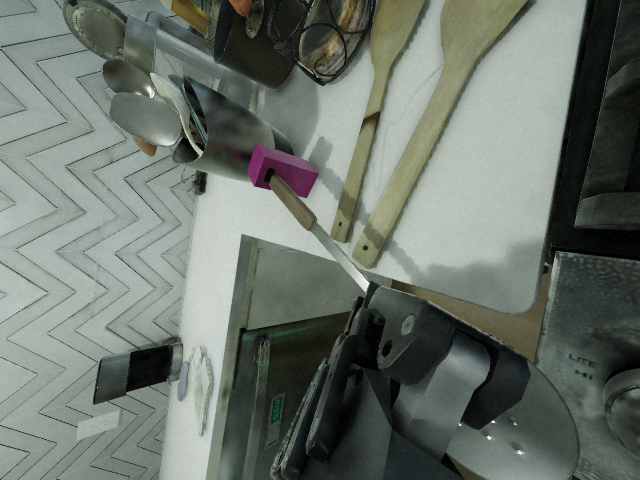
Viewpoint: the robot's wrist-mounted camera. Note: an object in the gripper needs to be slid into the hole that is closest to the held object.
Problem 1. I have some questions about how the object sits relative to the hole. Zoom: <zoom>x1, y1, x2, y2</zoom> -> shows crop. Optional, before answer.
<zoom>230, 150, 330, 250</zoom>
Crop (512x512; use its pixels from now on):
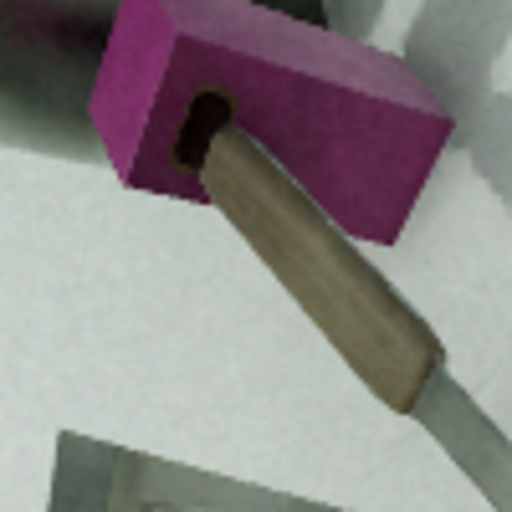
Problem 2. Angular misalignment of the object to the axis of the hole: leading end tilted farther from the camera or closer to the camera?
Closer
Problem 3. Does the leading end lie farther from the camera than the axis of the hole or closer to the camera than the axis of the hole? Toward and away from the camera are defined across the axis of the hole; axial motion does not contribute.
Farther
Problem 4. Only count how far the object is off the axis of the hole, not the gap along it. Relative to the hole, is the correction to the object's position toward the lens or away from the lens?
Toward the lens
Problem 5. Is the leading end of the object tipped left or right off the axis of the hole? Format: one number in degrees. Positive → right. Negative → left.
-8.2
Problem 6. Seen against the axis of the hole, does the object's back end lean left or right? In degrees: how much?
Right, 8.2°
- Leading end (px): (218, 152)
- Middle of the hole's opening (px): (203, 130)
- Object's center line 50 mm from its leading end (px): (315, 260)
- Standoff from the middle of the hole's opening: 3.8 mm
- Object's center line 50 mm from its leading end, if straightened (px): (283, 268)
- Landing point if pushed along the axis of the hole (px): (213, 144)
